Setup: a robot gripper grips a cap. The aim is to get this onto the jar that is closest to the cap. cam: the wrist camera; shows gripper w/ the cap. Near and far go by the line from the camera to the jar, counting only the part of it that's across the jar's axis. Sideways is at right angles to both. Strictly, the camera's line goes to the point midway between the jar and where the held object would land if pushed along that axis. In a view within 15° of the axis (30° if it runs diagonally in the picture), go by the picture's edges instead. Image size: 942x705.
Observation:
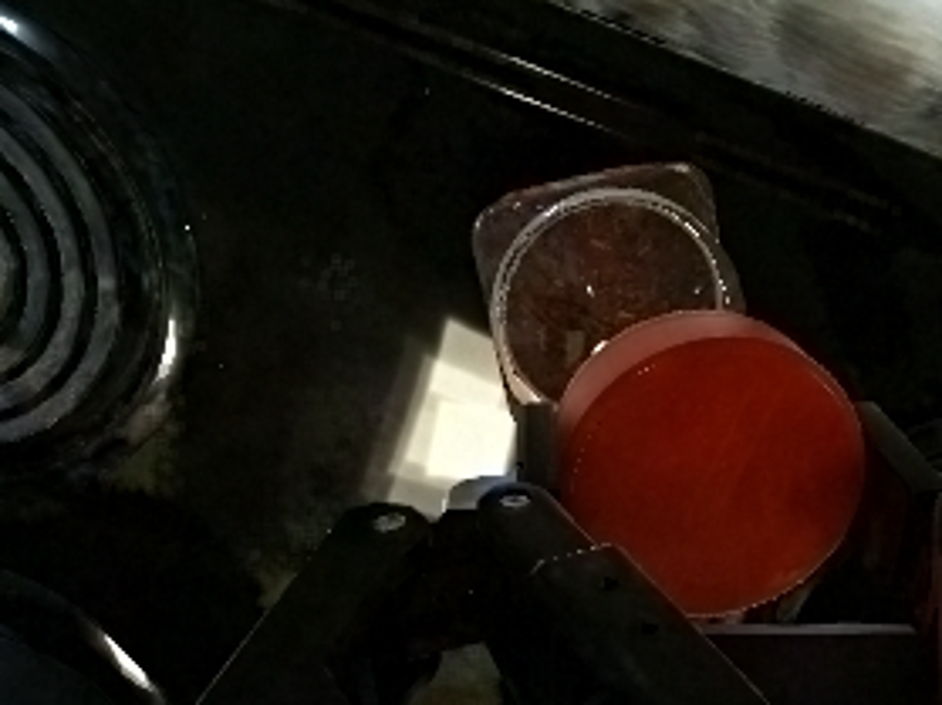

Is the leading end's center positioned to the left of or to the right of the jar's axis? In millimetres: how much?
0.6 mm right
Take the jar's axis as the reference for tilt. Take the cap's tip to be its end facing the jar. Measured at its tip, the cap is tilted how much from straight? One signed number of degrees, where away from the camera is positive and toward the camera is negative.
-5°
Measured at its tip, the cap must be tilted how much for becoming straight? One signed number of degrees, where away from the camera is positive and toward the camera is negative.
+5°
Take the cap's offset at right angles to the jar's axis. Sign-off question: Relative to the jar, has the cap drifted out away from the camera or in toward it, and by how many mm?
Out away from the camera, 25.7 mm
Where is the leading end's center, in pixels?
(688, 446)
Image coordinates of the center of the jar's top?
(620, 331)
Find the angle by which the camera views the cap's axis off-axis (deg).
25
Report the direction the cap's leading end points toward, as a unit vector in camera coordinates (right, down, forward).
[-0.04, -0.42, 0.91]
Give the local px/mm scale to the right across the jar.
5.0
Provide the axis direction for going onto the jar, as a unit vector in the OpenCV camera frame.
[0.01, -0.36, 0.93]
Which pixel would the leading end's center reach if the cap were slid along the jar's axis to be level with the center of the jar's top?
(681, 434)
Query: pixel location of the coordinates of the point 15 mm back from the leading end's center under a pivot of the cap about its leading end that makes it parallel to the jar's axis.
(702, 471)
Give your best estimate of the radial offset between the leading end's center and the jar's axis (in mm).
25.8
